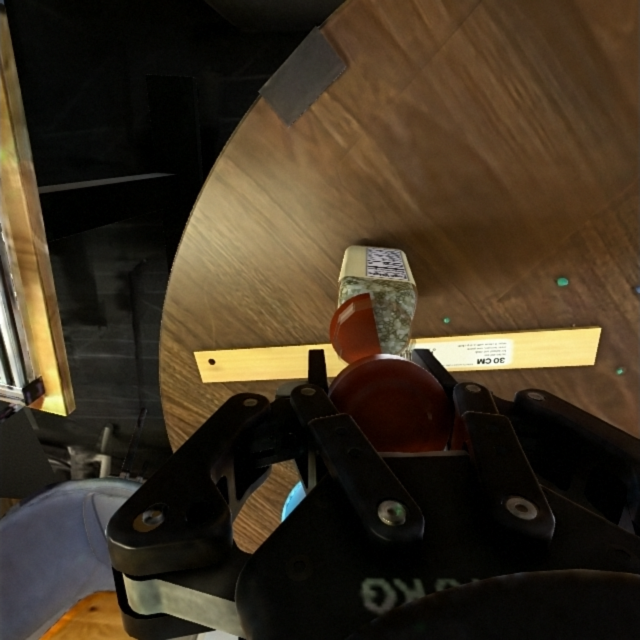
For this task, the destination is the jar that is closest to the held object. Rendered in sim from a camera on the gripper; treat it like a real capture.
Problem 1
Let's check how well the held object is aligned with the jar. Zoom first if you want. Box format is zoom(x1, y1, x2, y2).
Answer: zoom(180, 240, 470, 530)
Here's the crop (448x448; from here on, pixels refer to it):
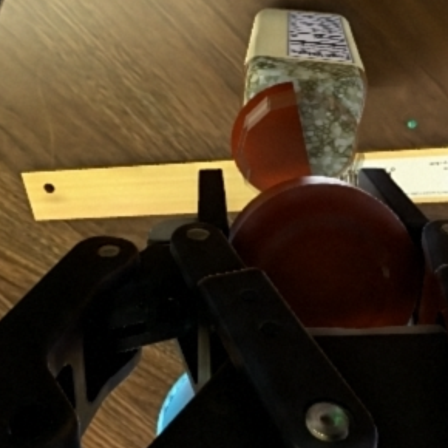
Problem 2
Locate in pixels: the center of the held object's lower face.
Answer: (311, 267)
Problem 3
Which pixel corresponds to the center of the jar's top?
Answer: (299, 157)
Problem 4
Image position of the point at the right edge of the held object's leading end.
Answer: (402, 261)
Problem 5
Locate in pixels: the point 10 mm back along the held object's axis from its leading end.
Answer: (320, 280)
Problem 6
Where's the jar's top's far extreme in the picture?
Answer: (302, 211)
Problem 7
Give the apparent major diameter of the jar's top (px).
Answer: 127 px
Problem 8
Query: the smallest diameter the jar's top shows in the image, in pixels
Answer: 110 px
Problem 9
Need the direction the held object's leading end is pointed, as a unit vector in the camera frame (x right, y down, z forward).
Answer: [-0.04, -0.06, 1.00]
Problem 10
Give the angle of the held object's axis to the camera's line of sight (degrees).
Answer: 20.5°
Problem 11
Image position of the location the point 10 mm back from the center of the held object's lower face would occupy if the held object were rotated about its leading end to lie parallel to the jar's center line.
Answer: (312, 295)
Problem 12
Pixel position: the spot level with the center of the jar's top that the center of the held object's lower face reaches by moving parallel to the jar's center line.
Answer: (306, 176)
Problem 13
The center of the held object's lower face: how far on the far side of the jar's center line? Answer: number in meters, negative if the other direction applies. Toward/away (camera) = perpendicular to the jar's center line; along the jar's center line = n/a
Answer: 0.0067
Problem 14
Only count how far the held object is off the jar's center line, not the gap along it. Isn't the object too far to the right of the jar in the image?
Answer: Yes
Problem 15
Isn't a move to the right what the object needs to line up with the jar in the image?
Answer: No
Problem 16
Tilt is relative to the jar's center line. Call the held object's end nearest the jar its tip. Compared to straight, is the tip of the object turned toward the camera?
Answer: No
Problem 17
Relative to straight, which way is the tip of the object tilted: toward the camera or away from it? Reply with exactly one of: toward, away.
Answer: away
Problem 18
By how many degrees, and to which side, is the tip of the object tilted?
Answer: 10.4° to the left
